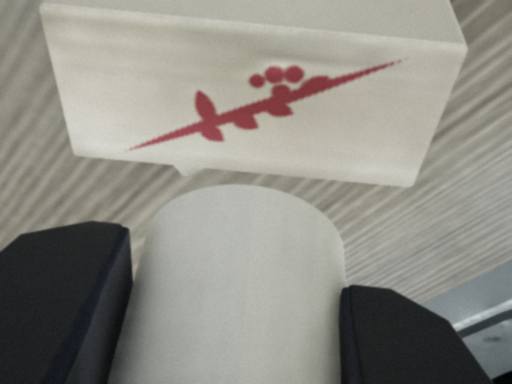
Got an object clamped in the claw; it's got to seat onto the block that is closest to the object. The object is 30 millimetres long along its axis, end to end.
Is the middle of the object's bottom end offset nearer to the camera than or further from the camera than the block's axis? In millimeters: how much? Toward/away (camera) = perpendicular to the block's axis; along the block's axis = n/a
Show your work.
Leading end at [244, 252], block at [247, 108]
Gap along the axis ≈ 20.4 mm
Pushed straight on, it lands at [253, 159]
Its miss has a component of 50.2 px further from the camera
Scale that way ≈ 4.59 px/mm
Offset = 50.2 / 4.59 = 10.9 mm
Answer: 10.9 mm further
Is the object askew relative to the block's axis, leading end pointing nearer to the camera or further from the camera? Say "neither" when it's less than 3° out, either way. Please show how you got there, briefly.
If it were straight, the object would be seen about 53° from end-on
It's seen about 52° from end-on
Its back end leans 53 - 52 = 1° nearer to the camera, so its leading end points further from the camera
Answer: neither
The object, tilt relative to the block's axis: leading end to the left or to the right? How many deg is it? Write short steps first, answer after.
Leading end at [244, 252]
10 mm back along its center line: [238, 311]
If it were straight, that would be at [238, 311]
The difference has a component of 0.0 px to the right
At about 7.4 px/mm, that's 0.0 / 7.4 = 0.0 mm
Its back end leans asin(0.0 / 10) = 0° that way
Answer: 0°
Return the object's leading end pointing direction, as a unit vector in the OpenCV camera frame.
[0.06, -0.71, 0.70]
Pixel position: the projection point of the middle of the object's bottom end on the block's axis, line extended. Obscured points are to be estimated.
[236, 201]
